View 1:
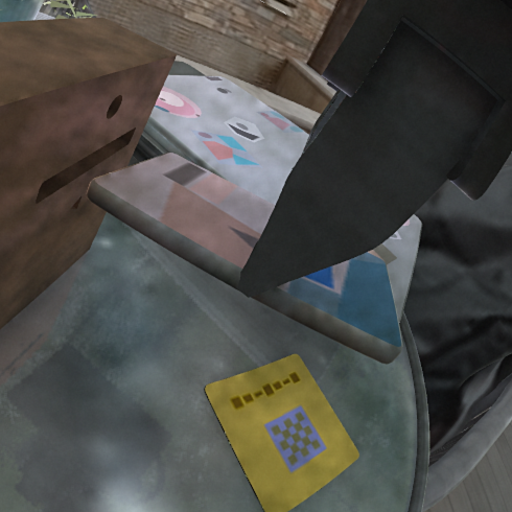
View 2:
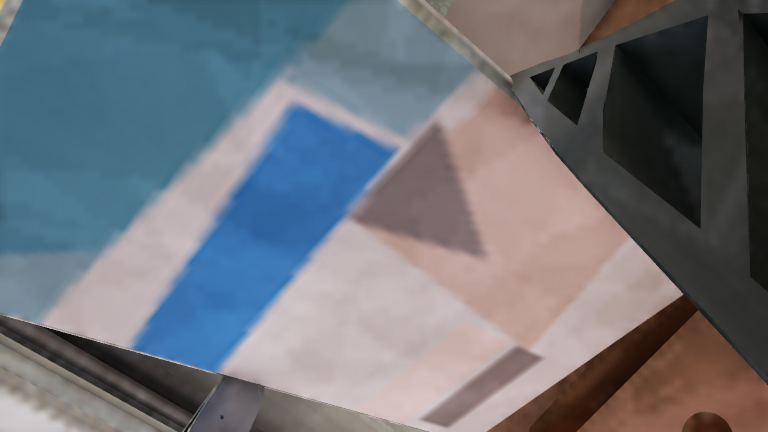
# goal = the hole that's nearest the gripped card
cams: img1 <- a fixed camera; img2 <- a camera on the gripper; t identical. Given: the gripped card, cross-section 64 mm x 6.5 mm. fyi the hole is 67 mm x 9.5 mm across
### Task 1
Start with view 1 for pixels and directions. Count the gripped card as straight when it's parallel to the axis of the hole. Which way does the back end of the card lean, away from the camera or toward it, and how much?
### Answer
Toward the camera, 9 degrees.
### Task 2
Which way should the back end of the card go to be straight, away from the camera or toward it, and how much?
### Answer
Away from the camera, 9 degrees.
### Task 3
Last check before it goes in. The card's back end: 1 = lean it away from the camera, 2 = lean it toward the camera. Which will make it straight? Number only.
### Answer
1
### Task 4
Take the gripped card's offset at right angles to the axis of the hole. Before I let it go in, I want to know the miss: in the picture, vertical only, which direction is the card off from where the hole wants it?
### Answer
Up
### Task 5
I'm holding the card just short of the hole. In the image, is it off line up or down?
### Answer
up
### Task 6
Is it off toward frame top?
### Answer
Yes
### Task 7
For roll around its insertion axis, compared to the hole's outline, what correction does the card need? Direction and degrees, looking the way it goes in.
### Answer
Counterclockwise 8°
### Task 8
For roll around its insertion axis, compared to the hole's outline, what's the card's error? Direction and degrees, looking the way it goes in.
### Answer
Clockwise 8°
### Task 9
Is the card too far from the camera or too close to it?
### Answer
Too far from the camera, by 3.5 mm.
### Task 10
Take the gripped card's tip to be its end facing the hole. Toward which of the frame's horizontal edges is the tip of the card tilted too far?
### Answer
Toward the bottom edge
